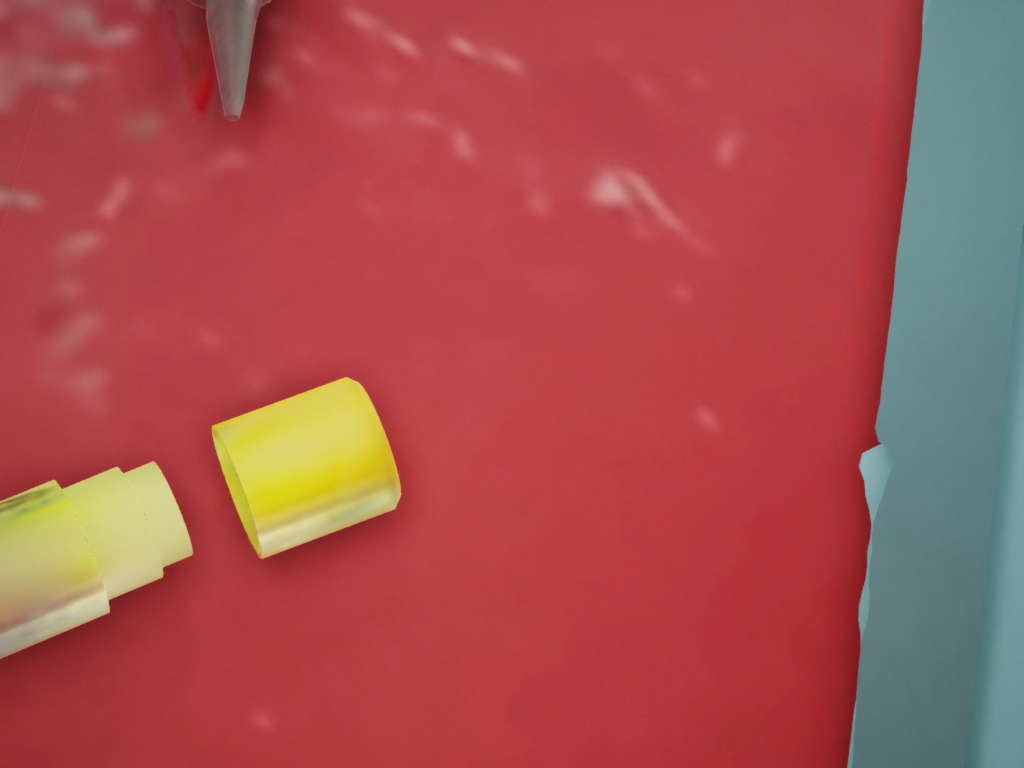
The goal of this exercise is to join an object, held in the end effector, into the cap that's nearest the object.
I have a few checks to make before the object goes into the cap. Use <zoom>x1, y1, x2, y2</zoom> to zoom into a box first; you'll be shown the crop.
<zoom>0, 270, 350, 620</zoom>
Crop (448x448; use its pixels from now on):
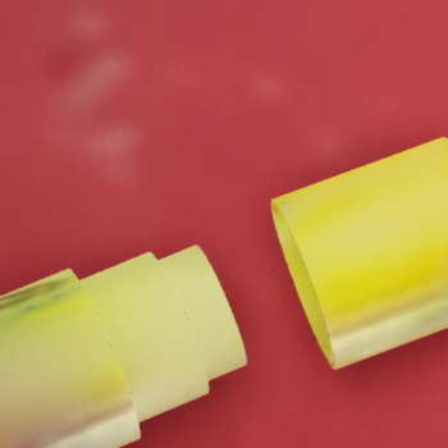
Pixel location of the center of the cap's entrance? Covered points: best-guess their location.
(303, 284)
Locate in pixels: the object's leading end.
(220, 305)
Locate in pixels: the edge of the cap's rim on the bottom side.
(331, 359)
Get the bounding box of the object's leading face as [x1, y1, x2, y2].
[194, 245, 246, 365]
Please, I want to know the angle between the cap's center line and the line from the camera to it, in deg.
84°
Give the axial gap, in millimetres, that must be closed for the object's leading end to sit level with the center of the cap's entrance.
11 mm
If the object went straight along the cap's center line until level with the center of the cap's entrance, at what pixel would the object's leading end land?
(301, 275)
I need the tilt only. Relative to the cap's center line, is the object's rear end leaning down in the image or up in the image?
down
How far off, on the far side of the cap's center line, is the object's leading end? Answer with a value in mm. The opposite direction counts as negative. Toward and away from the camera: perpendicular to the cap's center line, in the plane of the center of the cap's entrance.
-2
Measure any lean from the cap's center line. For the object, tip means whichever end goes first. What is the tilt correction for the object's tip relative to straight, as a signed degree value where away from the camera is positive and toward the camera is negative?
-2°
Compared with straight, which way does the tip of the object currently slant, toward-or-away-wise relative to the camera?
Away from the camera
